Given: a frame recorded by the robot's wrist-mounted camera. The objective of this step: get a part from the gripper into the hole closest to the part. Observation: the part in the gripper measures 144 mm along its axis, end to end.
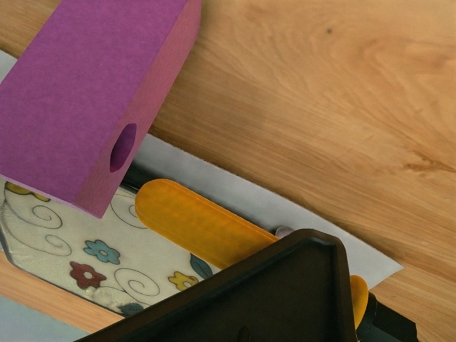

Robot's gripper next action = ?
Swing the part's rear end 6° toward the top of the picture and 8° away from the viewer, pivoting on its leading end. Move the part 12 mm toward the top of the picture and 4 mm away from the viewer. Then guide it straight in.
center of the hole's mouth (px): [123, 147]
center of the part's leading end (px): [140, 192]
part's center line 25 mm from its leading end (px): [207, 229]
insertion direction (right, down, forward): [-0.92, -0.39, -0.01]
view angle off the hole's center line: 72°
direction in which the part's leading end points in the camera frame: [-0.88, -0.46, 0.14]
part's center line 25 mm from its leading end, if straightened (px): [211, 222]
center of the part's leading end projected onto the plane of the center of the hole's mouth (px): [105, 178]
